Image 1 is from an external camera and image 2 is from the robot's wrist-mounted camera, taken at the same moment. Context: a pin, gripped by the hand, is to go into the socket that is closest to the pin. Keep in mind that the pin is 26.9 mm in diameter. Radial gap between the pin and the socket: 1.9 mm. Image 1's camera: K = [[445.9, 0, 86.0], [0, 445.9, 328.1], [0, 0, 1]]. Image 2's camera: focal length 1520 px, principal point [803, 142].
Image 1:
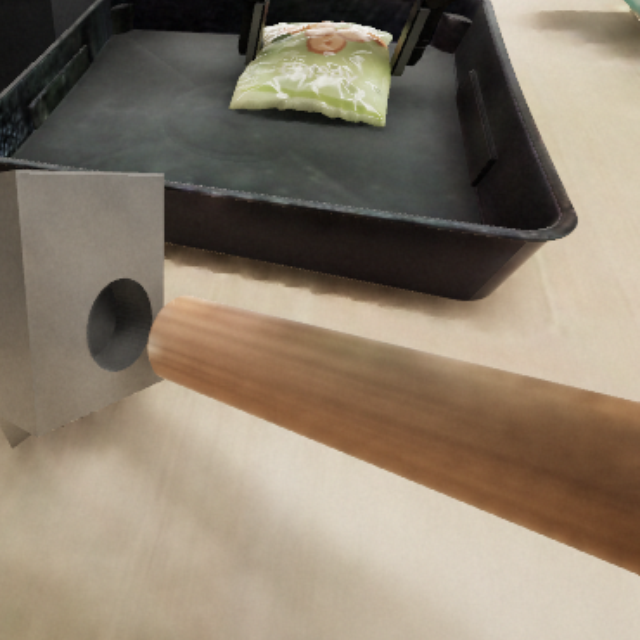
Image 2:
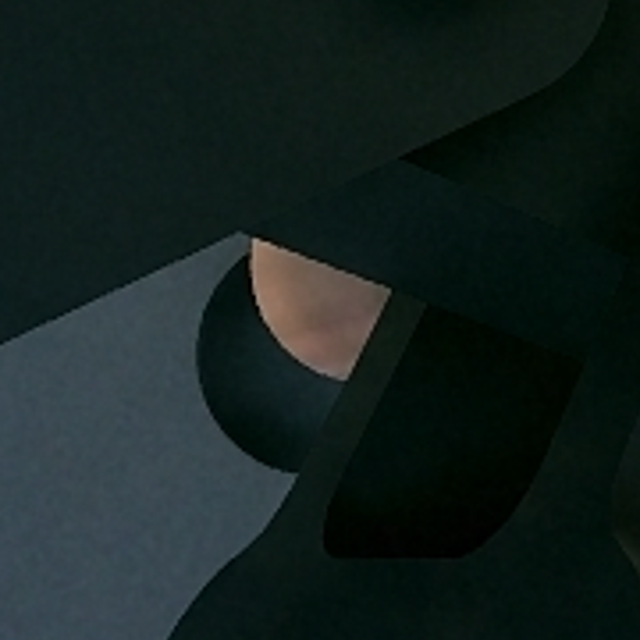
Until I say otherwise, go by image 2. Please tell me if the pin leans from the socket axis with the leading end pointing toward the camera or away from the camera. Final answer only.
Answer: Toward
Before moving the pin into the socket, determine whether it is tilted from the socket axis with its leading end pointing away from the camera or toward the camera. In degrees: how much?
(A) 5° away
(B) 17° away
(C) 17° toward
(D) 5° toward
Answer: D
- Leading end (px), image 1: [172, 336]
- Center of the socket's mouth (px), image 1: [121, 325]
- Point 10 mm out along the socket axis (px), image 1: [145, 330]
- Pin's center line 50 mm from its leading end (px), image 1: [342, 390]
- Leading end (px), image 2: [358, 268]
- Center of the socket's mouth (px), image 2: [324, 350]
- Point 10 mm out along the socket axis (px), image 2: [352, 344]
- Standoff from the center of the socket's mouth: 14.1 mm
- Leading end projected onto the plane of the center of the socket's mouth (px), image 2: [318, 280]
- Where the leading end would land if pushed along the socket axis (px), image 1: [138, 328]
